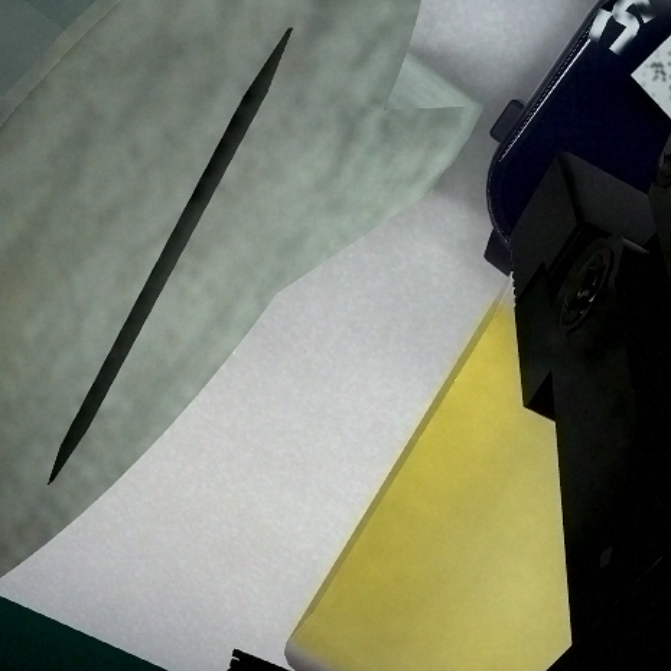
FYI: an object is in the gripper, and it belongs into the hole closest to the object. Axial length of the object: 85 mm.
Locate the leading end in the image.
[395, 463]
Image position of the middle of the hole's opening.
[157, 279]
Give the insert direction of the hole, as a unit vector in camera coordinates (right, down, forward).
[-0.79, -0.60, 0.07]
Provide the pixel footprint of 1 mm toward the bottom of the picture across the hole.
10.8
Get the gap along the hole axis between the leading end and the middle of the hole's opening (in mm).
27.9 mm
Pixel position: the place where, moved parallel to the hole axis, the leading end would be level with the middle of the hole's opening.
[160, 284]
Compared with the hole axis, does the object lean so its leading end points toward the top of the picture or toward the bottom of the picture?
Down
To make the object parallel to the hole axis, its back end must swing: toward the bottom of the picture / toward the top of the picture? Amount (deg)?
Down, 5°
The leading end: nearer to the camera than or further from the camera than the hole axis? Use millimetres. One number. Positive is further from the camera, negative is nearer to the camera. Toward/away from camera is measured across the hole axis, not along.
1.5
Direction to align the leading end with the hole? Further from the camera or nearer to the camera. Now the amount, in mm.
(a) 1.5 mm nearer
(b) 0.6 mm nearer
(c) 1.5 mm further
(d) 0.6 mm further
a
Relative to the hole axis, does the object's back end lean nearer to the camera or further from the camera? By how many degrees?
Further, 3°
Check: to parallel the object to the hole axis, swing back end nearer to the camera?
Yes
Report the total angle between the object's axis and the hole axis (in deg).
6°
